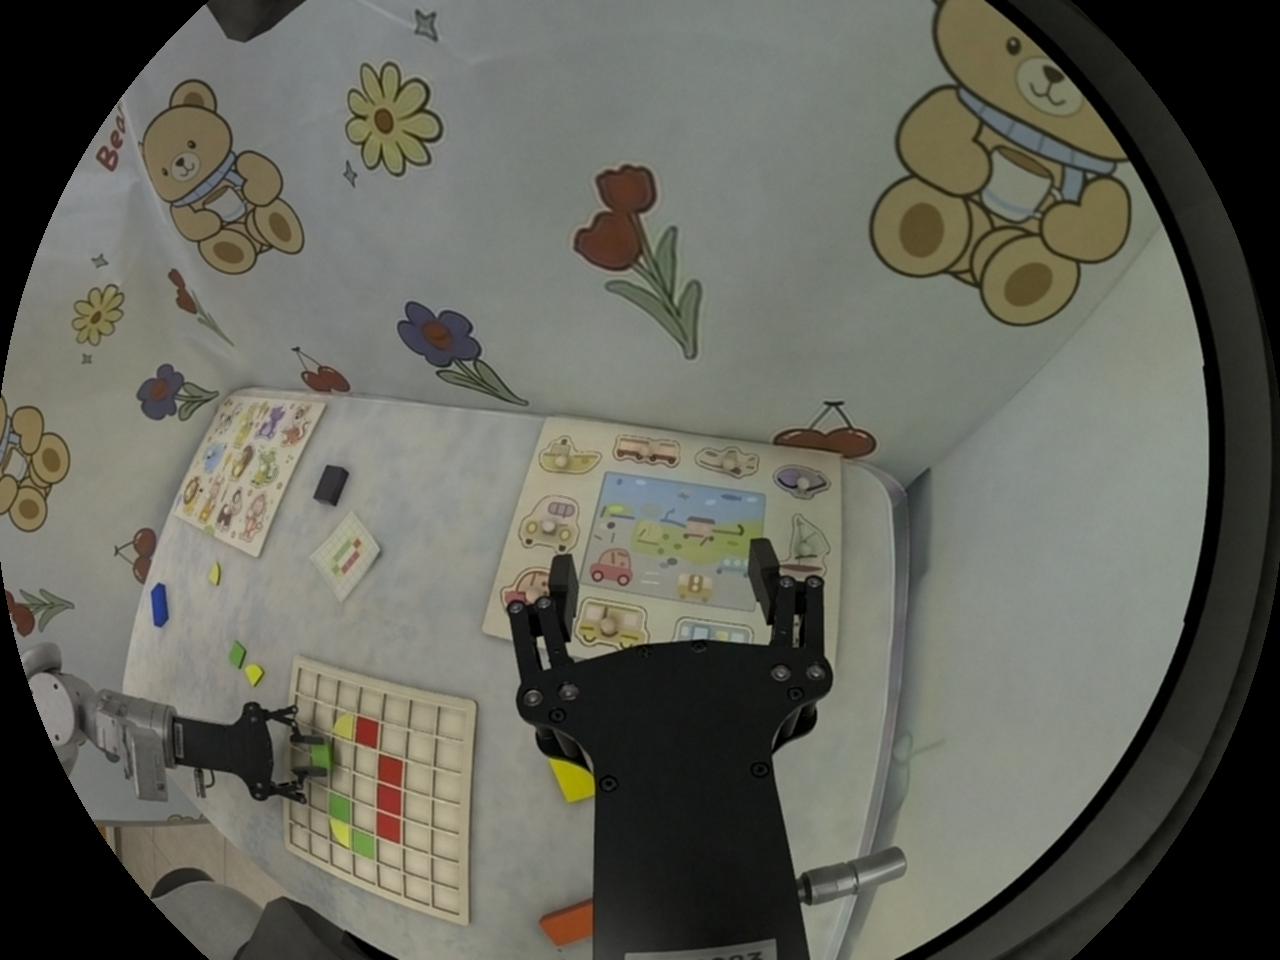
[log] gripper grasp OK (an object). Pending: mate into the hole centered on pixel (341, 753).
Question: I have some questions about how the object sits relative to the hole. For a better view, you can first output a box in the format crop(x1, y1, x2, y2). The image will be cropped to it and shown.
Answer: crop(290, 710, 390, 810)
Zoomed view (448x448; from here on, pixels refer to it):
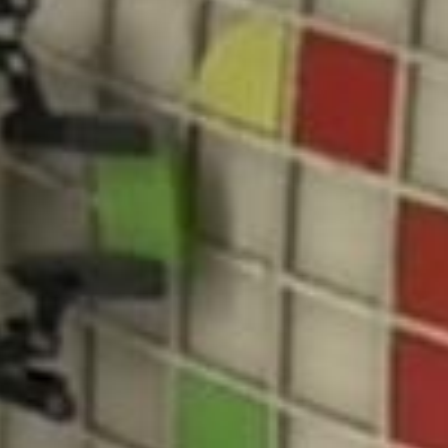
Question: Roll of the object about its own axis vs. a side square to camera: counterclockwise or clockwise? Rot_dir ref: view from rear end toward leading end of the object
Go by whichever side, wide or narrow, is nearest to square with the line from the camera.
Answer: clockwise
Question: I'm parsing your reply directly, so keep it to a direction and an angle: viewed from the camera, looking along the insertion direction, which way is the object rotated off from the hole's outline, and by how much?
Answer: counterclockwise 11°
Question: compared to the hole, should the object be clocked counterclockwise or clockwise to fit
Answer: clockwise
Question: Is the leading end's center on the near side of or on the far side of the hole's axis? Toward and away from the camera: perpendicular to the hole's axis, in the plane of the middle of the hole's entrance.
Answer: far side
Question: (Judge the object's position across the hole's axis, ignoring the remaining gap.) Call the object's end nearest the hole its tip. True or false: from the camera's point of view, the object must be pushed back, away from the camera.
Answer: False
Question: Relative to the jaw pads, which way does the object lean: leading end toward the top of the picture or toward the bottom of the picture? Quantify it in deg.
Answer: Can't tell exactly from this view: probably between 26° up and 37° down. I'd look again from closer, or from another side.
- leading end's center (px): (146, 201)
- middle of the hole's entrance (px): (229, 194)
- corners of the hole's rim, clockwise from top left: (188, 119), (279, 153), (272, 269), (181, 232)
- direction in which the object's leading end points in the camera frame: [0.15, 0.42, 0.90]
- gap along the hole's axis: 12.6 mm
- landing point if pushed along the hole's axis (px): (183, 199)
